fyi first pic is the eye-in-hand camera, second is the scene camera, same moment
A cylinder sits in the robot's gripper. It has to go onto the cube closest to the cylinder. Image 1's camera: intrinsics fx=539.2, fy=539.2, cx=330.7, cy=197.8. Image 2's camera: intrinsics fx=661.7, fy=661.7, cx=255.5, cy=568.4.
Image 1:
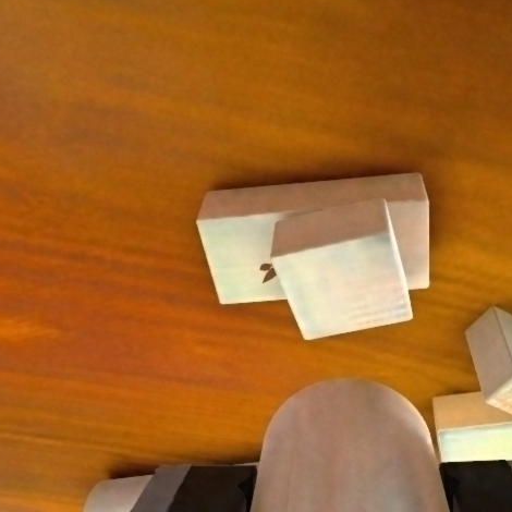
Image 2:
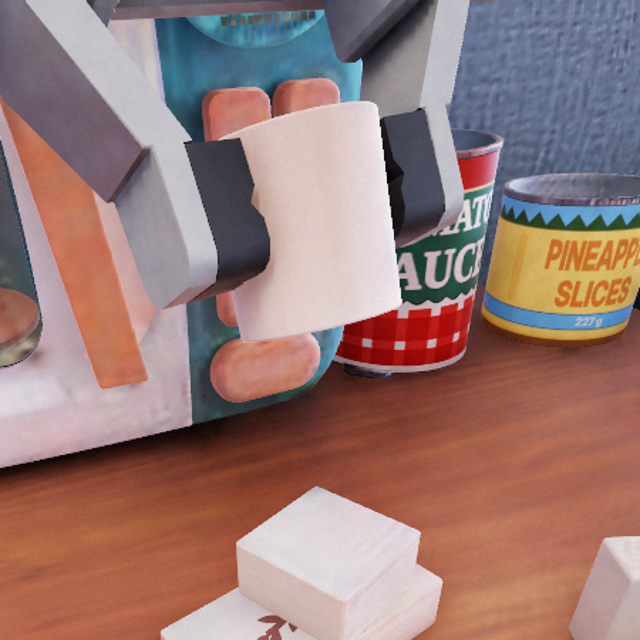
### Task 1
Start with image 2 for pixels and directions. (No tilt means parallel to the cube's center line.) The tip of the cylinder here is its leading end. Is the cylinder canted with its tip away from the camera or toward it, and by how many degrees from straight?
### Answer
Tip toward the camera, 15°
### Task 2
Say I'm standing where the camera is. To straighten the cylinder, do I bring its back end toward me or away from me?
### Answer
Toward
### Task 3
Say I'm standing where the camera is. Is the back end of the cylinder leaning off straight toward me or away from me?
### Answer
Away
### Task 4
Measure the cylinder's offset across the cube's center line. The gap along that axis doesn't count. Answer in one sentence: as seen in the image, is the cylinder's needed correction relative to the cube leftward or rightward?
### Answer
Its needed correction is rightward.
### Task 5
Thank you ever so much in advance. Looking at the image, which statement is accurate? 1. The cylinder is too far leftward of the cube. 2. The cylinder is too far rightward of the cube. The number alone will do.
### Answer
1
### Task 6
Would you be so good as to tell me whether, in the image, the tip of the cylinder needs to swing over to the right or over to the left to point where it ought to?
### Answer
It needs to swing 12° over to the left.
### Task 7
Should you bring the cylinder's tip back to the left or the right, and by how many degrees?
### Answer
The left, 12°
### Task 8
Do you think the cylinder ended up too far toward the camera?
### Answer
No
